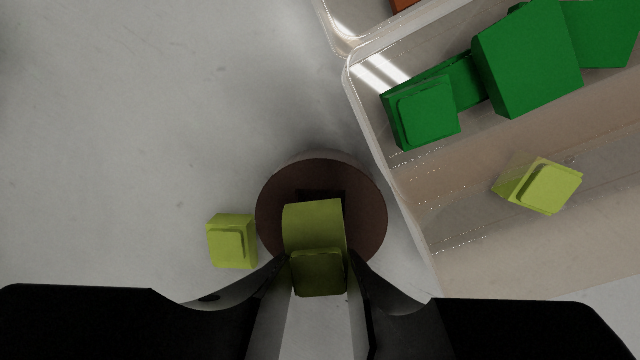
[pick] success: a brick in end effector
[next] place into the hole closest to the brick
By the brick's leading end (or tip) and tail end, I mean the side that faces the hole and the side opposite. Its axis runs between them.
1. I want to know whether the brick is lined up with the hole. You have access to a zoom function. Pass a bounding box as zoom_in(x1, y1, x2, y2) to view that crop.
zoom_in(250, 140, 410, 300)
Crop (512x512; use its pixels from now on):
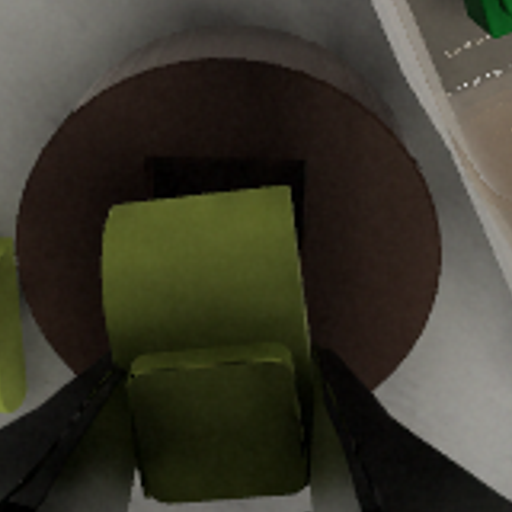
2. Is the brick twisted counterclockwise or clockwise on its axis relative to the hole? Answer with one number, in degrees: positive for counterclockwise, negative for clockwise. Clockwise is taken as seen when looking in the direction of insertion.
9
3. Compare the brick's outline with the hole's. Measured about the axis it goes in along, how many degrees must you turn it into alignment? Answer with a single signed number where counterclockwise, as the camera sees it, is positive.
-9 degrees
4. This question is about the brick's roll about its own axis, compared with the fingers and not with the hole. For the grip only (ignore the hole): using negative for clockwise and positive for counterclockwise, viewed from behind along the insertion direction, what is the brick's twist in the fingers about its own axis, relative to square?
8°
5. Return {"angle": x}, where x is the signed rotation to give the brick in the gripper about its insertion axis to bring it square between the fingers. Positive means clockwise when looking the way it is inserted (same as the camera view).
{"angle": 8}
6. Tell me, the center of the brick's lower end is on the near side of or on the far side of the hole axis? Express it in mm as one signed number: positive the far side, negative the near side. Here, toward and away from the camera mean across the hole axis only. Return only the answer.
-0.8
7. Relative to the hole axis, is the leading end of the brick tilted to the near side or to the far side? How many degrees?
1° to the far side
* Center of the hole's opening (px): [224, 266]
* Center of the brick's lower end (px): [219, 312]
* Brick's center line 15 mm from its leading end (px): [214, 360]
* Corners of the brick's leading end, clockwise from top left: [112, 204], [289, 184], [319, 412], [158, 426]
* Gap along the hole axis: 18.6 mm
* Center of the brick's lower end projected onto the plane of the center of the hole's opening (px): [226, 262]
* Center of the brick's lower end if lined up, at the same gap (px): [218, 315]
